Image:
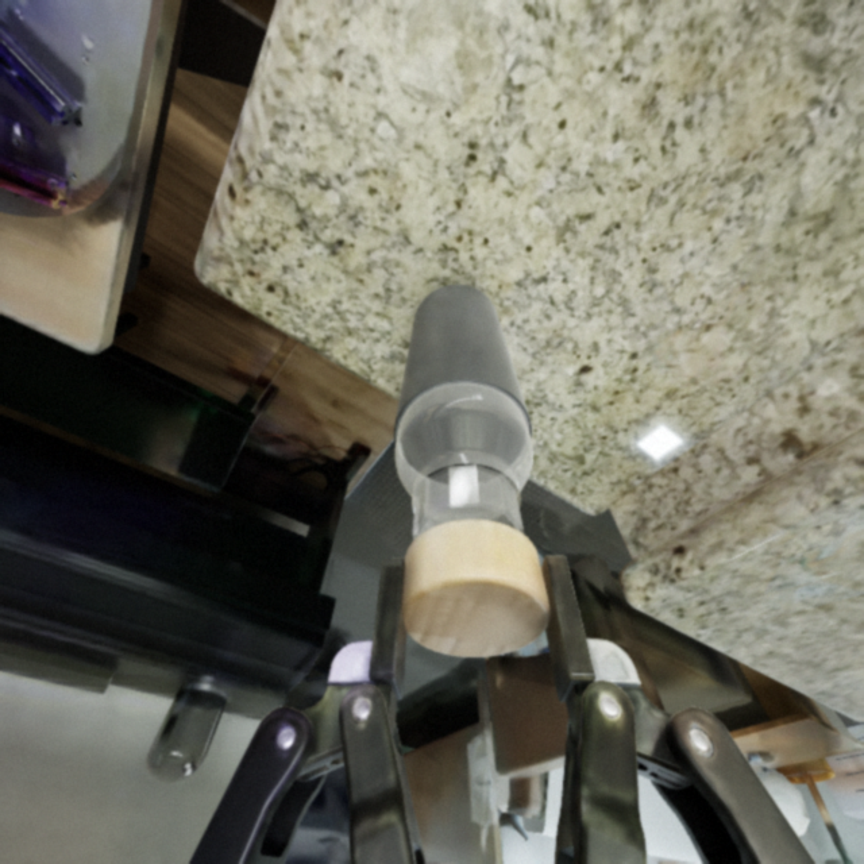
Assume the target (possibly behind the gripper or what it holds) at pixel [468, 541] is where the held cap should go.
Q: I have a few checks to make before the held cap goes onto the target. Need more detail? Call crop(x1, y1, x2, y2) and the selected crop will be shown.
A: crop(400, 480, 610, 690)
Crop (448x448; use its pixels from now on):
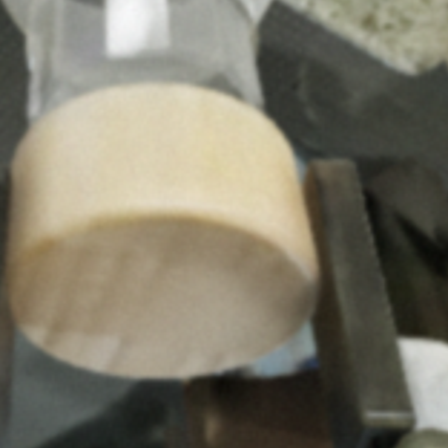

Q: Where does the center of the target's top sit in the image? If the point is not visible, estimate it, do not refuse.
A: x=145, y=129

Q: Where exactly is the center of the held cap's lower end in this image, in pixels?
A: x=151, y=176

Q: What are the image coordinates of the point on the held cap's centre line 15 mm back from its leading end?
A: x=156, y=256

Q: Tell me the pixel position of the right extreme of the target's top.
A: x=265, y=125

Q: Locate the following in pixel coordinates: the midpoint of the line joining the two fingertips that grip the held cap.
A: x=152, y=179

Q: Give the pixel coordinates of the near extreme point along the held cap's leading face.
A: x=145, y=79

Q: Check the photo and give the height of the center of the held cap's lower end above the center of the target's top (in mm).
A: 8.1

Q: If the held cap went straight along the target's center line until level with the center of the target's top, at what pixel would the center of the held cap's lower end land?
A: x=148, y=138

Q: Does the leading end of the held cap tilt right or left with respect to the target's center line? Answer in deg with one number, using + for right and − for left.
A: -0.3

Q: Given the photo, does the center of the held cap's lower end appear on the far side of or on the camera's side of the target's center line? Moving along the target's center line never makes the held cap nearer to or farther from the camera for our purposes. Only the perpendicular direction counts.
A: far side

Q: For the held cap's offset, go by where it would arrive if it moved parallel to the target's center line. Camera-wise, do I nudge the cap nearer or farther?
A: nearer

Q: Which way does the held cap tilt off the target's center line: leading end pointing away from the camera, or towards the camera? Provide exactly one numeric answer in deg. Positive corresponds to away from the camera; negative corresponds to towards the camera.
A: 0.7
